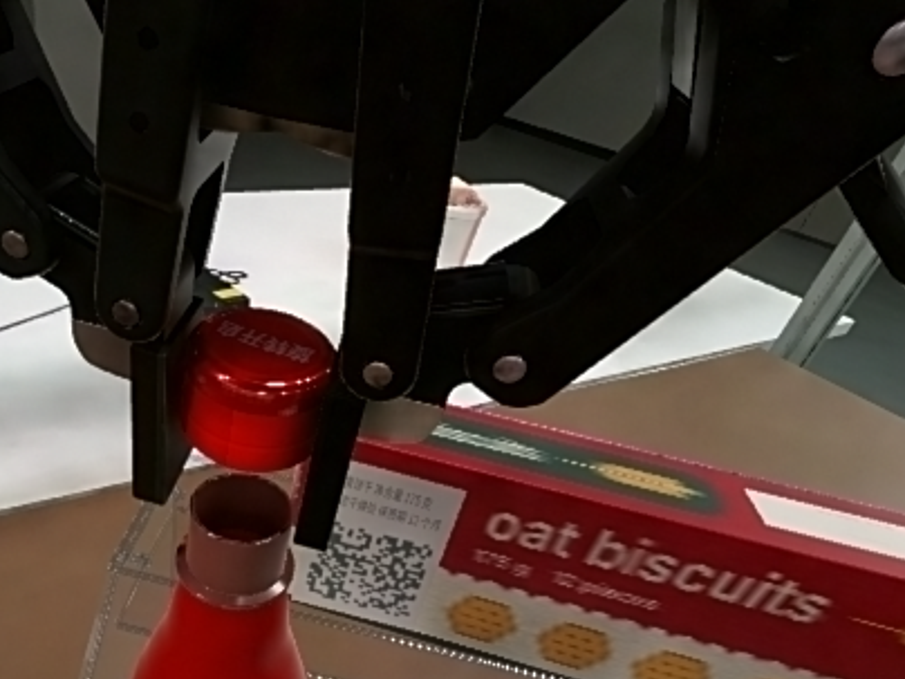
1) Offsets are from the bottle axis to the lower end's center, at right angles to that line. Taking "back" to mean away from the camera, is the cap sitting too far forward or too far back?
too far forward
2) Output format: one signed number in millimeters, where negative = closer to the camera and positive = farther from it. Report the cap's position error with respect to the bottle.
-3.2
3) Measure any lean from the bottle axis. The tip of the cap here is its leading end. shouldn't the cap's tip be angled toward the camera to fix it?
yes
